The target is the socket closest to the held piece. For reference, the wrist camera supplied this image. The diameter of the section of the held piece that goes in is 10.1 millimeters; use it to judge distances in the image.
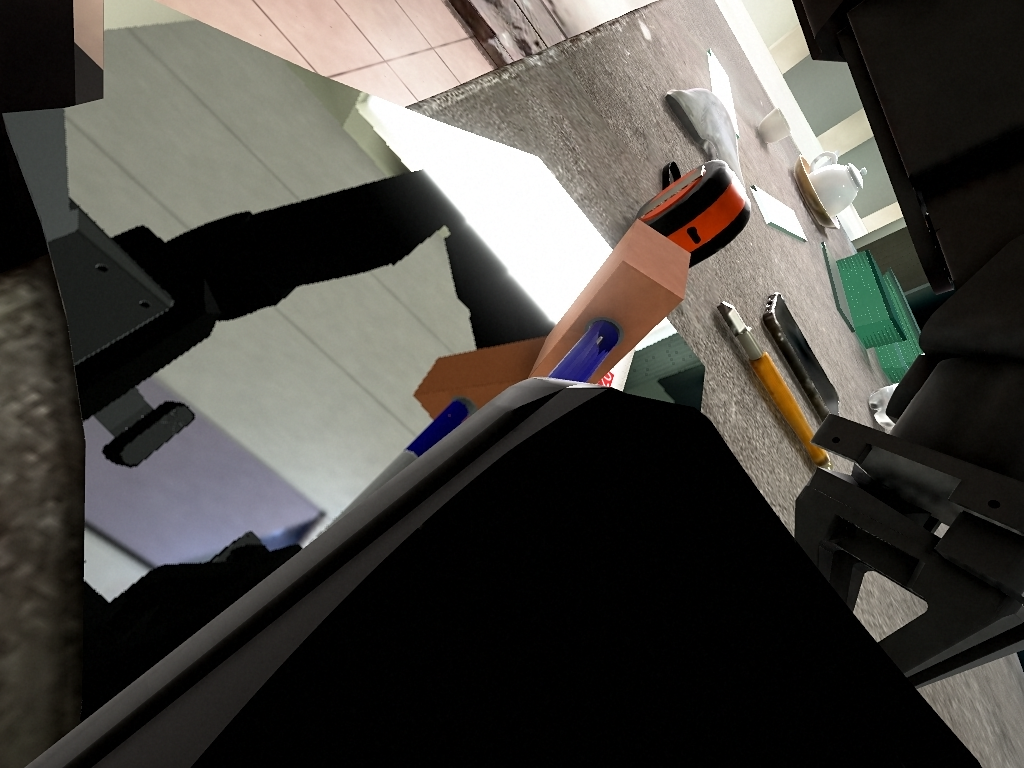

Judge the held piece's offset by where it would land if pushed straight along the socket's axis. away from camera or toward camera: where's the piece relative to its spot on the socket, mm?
toward camera, 1.7 mm

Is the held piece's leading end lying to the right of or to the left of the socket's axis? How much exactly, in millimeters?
right, 0.3 mm

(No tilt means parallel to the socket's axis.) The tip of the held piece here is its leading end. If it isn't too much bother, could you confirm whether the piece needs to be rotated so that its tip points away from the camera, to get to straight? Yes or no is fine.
No

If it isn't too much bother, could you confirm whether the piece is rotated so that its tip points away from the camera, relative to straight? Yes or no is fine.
Yes

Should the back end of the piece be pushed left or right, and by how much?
Right, 13°

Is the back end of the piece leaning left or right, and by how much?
Left, 13°
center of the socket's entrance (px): (603, 333)
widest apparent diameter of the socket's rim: 32 px
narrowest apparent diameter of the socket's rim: 25 px
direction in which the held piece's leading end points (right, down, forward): [0.53, -0.55, 0.65]
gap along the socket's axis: 2.6 mm
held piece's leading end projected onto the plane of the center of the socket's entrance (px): (606, 329)
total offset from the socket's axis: 1.7 mm
